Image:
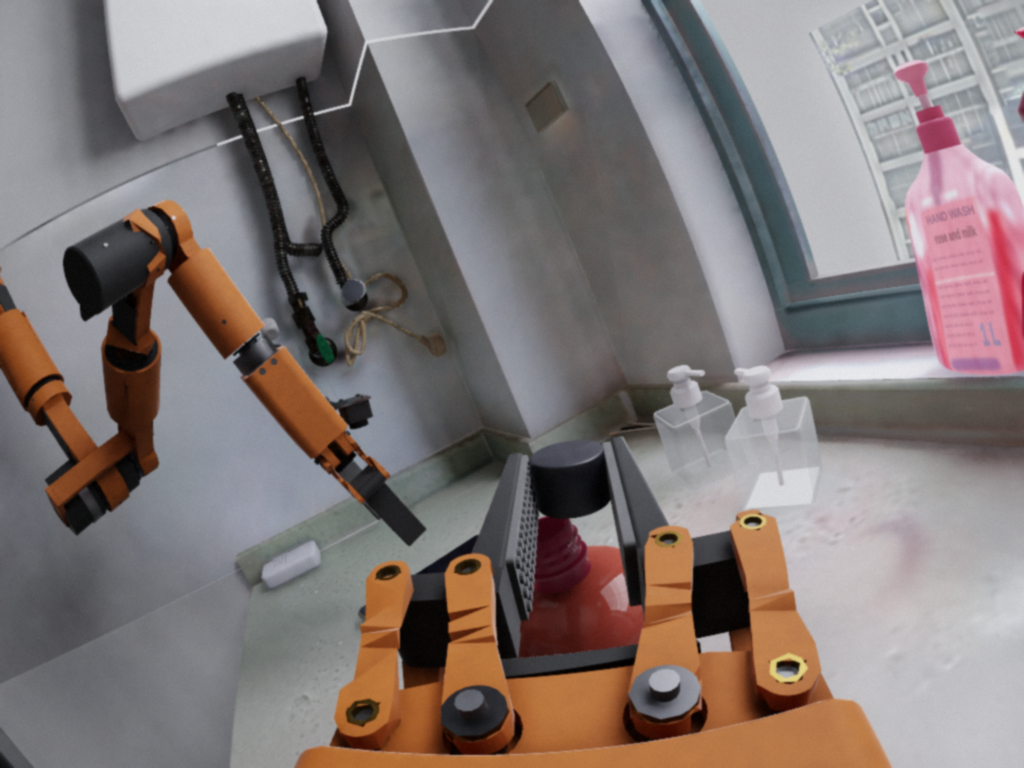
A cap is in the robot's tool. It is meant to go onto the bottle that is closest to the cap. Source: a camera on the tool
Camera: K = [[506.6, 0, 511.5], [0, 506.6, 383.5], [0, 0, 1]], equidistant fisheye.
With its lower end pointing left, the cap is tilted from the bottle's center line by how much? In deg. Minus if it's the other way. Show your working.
Lower end at (574, 501)
10 mm back along its center line: (570, 475)
If it were straight, that would be at (564, 477)
The difference has a component of 5.9 px right
At about 2.93 px/mm, that's 5.9 / 2.93 = 2.0 mm
Its top leans asin(2.0 / 10) = 12° that way, so its lower end points left
Answer: 12
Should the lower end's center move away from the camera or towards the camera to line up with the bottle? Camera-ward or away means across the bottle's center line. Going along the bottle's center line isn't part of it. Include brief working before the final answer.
Lower end at (574, 501), bottle at (542, 529)
Gap along the axis ≈ 9.1 mm
Pushed straight on, it lands at (583, 523)
Its miss has a component of 10.0 px towards the camera
Scale that way ≈ 1.21 px/mm
Offset = 10.0 / 1.21 = 8.3 mm
Answer: away
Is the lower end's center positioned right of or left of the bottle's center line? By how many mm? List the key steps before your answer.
Lower end at (574, 501), bottle at (542, 529)
Gap along the axis ≈ 9.1 mm
Pushed straight on, it lands at (583, 523)
Its miss has a component of 40.6 px right
Scale that way ≈ 2.77 px/mm
Offset = 40.6 / 2.77 = 14.7 mm
Answer: right, 14.7 mm
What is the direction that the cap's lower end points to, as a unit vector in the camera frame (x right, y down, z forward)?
[0.19, 0.97, 0.18]
